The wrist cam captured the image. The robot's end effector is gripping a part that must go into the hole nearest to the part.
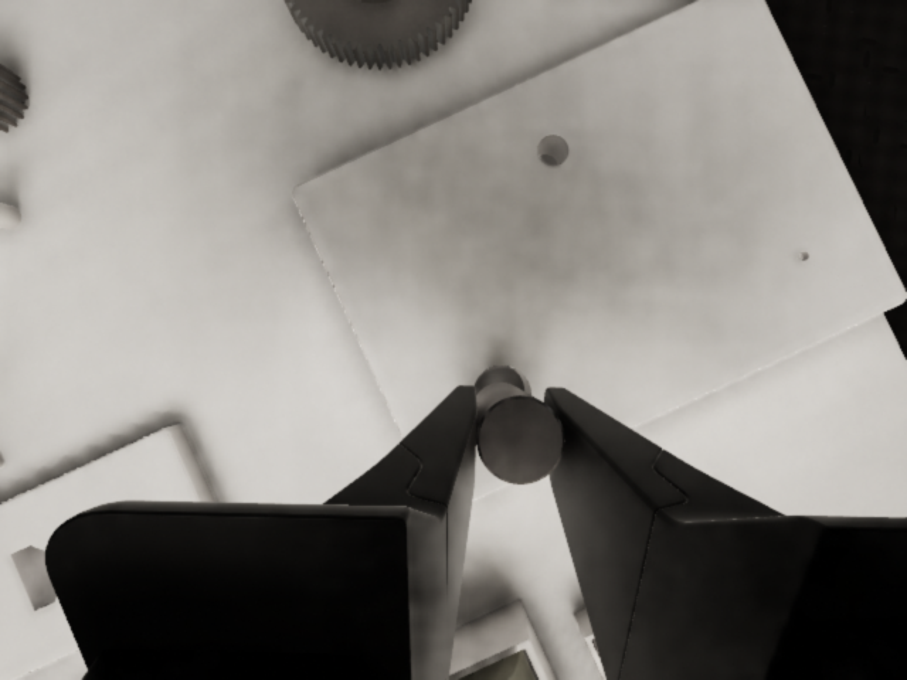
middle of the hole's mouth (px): [502, 394]
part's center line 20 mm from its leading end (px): [506, 419]
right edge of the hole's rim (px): [531, 394]
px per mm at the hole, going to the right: 3.5
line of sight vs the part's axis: 7 deg
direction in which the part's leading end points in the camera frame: [0.02, 0.04, 1.00]

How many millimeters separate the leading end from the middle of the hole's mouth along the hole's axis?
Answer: Unclear from nearly end-on: roughly 0 to 5 mm. A look from the side would settle it.
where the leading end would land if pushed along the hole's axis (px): [499, 409]
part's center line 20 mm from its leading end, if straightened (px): [508, 421]
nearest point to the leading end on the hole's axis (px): [502, 395]

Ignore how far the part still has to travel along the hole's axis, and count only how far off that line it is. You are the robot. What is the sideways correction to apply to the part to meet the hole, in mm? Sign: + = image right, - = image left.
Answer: +1 mm

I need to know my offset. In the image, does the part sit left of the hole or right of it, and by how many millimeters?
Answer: Left of it, 1 mm

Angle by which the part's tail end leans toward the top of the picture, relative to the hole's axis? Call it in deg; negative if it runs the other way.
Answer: 1

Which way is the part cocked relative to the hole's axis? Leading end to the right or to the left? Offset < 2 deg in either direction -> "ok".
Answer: ok

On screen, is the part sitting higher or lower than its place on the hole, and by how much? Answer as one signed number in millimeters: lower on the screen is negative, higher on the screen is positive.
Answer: -4 mm

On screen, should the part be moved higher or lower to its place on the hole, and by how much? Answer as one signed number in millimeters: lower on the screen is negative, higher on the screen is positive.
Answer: +4 mm
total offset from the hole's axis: 4 mm
